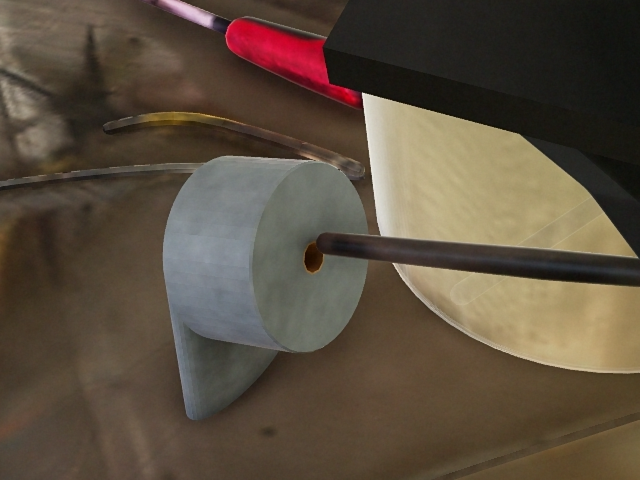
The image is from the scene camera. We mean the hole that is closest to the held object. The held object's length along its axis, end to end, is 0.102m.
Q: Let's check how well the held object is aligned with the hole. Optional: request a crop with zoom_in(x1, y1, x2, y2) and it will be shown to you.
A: zoom_in(260, 150, 430, 320)
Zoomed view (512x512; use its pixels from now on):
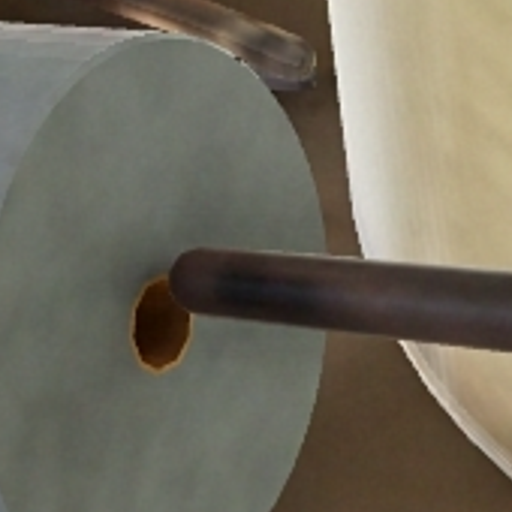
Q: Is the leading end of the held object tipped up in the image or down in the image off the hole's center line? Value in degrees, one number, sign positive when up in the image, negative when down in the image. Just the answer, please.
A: -1
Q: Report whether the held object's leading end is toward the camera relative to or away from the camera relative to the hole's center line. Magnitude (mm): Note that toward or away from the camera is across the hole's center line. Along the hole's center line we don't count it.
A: Toward, 0.4 mm
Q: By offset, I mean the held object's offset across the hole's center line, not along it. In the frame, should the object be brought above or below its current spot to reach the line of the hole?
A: Below
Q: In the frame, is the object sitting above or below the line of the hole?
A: Above
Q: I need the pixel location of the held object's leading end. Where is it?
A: (175, 278)
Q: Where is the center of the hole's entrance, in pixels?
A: (162, 324)
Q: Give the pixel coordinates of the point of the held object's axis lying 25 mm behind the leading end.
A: (467, 304)
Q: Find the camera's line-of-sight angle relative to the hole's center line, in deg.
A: 53 degrees
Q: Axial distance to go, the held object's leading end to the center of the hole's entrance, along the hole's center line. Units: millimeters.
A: 1.0 mm
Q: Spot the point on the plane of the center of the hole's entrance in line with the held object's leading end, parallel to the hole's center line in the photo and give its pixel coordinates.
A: (163, 277)
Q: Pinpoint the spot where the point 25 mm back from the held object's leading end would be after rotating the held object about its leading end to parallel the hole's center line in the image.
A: (471, 309)
